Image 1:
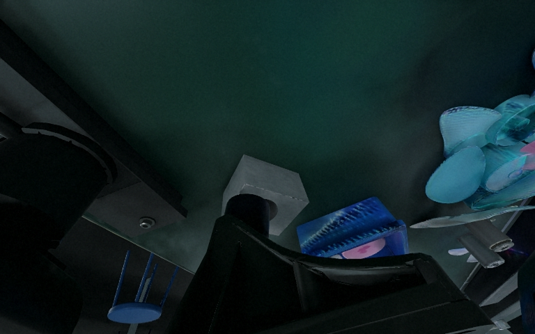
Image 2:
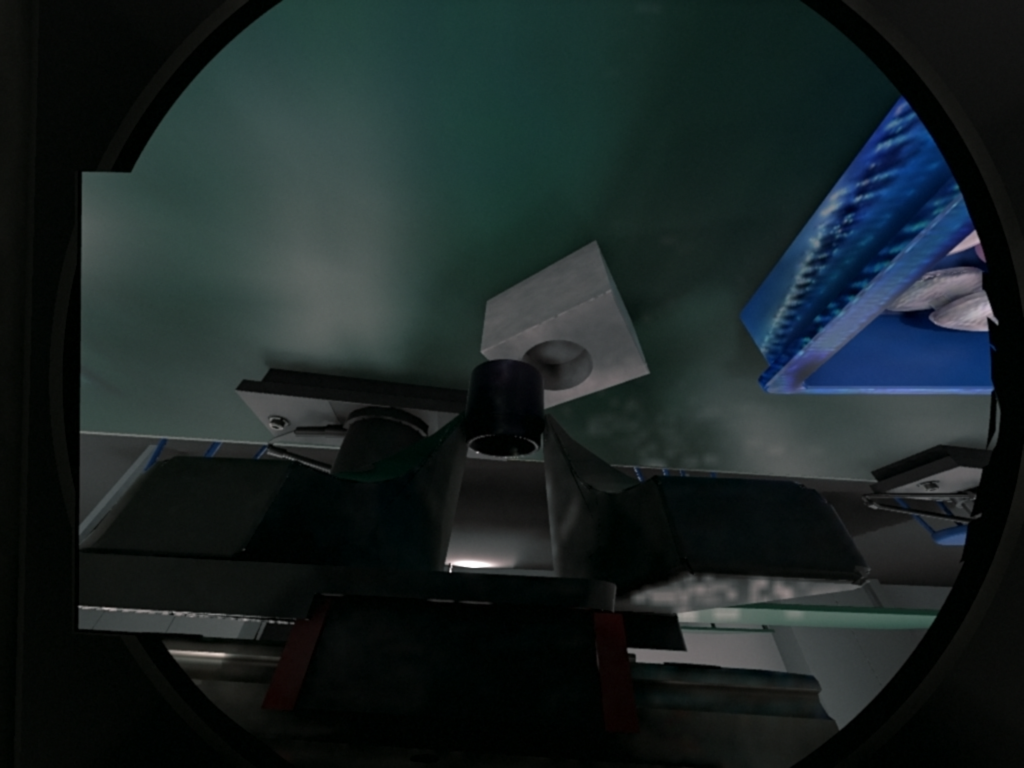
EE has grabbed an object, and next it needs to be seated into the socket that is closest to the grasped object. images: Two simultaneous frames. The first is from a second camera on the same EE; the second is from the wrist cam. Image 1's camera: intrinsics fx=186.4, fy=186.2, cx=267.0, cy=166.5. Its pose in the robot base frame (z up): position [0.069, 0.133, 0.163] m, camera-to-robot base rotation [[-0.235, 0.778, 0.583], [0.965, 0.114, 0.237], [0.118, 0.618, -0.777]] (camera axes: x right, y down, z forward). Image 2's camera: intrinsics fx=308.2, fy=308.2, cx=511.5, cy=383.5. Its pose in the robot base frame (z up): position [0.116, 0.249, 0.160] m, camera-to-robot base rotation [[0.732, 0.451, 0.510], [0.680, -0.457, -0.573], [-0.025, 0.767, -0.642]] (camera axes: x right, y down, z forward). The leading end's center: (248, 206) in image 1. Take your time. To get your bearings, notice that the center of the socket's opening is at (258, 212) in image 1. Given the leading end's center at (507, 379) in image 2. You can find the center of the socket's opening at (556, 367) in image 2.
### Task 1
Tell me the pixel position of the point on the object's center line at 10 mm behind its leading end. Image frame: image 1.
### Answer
(246, 217)
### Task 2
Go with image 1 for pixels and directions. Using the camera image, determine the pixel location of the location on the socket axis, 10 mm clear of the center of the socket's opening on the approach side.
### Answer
(259, 220)
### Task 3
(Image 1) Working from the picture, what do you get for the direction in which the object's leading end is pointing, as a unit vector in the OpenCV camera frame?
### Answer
[0.04, -0.68, 0.73]
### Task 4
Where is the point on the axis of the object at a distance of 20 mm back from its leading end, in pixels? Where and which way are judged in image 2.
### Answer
(505, 414)
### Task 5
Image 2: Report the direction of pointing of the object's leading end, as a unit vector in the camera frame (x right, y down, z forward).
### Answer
[0.03, -0.87, 0.50]
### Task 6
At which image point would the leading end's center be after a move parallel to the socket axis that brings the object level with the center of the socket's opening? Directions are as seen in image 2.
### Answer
(507, 361)
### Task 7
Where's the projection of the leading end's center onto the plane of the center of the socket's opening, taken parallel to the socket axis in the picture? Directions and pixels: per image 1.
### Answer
(247, 196)
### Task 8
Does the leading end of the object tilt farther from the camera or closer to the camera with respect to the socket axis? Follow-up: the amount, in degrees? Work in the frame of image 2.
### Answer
10° closer
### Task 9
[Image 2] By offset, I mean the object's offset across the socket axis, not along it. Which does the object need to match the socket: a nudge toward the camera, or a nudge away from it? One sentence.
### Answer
It needs a nudge away from the camera.
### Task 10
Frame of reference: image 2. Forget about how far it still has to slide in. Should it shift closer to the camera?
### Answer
No
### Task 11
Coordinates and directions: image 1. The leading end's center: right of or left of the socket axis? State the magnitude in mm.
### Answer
9.1 mm left
